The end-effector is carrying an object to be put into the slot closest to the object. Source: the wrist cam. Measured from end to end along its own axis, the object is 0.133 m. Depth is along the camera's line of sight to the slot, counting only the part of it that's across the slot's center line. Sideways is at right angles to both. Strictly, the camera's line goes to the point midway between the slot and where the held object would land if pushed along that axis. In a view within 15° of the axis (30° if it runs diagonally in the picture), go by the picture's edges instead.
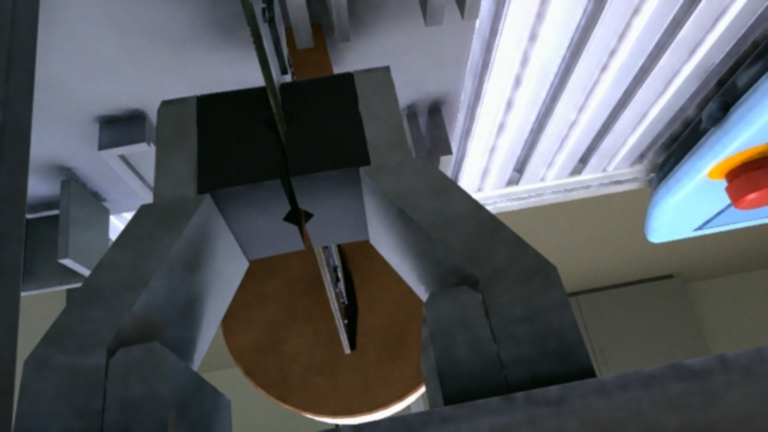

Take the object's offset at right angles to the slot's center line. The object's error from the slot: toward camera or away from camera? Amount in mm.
Toward camera, 4 mm.
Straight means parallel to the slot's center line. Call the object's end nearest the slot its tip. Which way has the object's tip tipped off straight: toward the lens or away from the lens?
Toward the lens, by 14.5°.
